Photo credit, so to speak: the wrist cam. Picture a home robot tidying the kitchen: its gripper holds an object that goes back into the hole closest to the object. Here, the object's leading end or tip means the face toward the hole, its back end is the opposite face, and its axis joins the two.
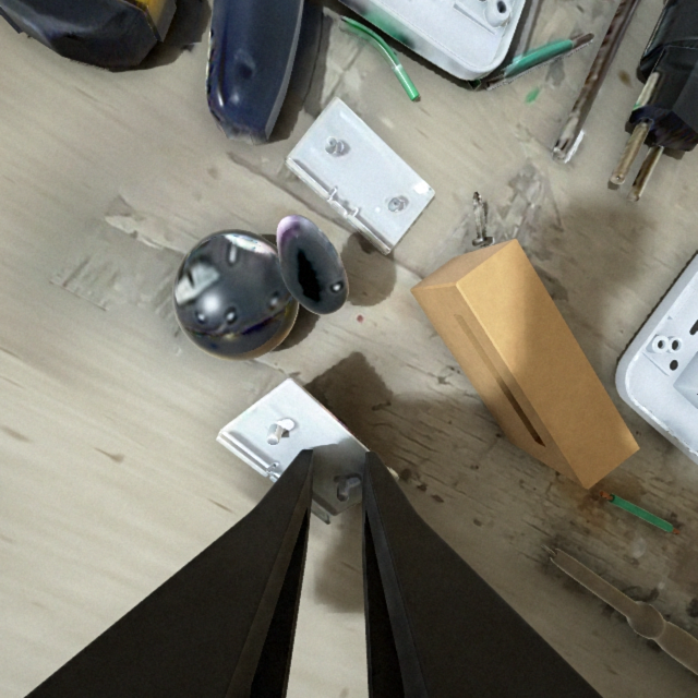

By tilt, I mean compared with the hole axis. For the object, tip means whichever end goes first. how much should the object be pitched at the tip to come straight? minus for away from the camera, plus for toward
-21°
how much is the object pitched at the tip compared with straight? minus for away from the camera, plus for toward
+21°
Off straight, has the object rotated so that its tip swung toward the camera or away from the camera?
Toward the camera
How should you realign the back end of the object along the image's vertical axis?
Tilt it down
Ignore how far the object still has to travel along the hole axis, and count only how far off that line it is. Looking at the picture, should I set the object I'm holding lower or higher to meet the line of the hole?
lower
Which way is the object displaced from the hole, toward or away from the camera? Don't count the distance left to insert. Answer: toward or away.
toward
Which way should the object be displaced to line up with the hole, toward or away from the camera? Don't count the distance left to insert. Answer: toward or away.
away
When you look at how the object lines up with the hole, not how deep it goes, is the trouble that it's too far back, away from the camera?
No
